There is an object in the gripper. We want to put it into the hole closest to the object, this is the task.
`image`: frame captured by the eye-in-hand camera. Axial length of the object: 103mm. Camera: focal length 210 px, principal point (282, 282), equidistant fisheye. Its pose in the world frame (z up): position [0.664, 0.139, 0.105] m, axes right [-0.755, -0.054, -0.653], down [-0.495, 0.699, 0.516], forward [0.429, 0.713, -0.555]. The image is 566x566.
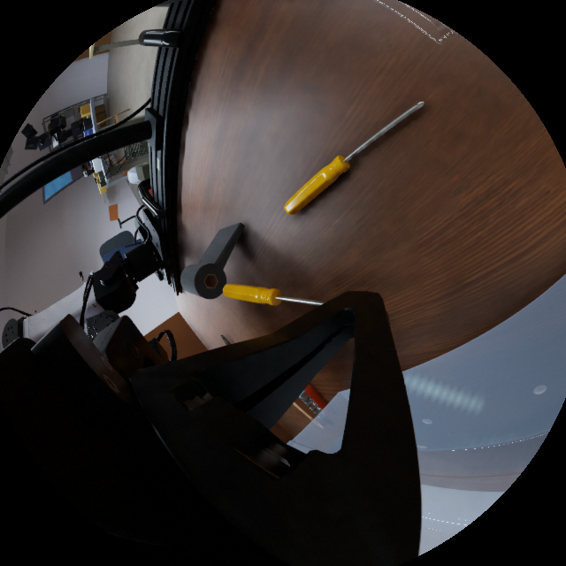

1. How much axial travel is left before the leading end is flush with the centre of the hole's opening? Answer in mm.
26.5 mm
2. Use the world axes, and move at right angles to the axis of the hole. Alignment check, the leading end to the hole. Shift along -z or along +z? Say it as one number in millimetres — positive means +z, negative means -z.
-1.1
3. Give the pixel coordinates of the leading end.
(227, 290)
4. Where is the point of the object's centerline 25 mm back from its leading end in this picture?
(247, 293)
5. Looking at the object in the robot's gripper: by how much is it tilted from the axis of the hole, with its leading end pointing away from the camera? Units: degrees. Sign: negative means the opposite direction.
-0.7
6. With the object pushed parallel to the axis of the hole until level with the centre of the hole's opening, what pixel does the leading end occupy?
(212, 287)
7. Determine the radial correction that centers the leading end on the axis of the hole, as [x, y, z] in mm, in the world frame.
[2.4, -4.1, -1.1]
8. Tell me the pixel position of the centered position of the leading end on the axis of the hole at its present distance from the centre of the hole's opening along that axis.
(225, 283)
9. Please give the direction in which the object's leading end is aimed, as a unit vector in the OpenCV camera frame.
[-0.69, -0.04, 0.73]
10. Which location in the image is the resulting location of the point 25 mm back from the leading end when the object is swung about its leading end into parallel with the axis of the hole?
(246, 293)
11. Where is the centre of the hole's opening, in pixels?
(211, 281)
